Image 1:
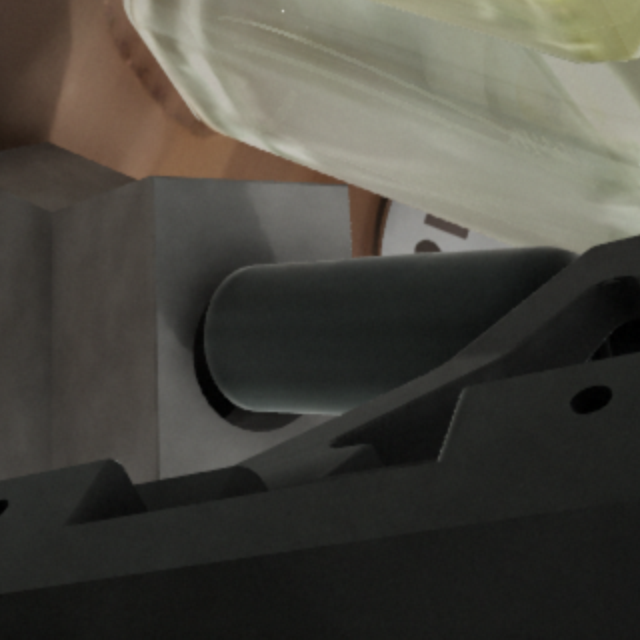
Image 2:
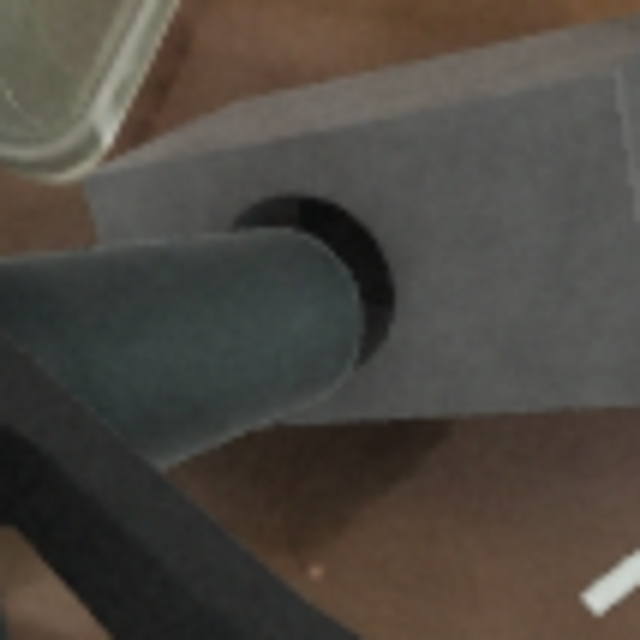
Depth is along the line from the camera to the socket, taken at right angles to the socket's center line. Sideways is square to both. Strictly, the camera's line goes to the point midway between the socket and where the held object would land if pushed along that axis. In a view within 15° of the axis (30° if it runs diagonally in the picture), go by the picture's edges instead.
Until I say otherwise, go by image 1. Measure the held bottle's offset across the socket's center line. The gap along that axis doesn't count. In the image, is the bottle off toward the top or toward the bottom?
Top
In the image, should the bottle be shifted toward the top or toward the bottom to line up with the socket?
Toward the bottom
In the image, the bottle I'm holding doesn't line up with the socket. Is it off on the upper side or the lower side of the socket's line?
upper
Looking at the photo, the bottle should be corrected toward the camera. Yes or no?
No
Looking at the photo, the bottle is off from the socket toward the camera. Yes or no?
Yes
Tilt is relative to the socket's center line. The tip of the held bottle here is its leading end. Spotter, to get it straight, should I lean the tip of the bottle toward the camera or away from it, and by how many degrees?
Away from the camera, 14°
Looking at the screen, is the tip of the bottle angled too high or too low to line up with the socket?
Too high
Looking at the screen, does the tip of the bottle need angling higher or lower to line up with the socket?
Lower
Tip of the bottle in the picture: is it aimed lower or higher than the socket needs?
higher
